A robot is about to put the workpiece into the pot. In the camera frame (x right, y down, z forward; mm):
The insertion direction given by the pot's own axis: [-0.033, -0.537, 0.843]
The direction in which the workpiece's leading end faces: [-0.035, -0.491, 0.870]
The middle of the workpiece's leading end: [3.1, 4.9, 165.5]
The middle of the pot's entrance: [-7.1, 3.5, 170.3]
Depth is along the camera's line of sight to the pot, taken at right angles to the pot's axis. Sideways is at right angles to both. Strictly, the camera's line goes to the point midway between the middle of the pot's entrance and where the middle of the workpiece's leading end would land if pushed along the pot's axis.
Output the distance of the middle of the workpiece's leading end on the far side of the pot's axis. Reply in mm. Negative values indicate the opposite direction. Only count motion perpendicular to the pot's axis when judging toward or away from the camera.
-1.1
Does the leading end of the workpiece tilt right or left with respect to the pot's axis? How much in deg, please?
0°
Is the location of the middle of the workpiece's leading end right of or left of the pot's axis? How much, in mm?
10.2 mm right
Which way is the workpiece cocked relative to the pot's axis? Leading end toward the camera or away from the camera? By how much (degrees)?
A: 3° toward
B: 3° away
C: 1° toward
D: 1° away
B
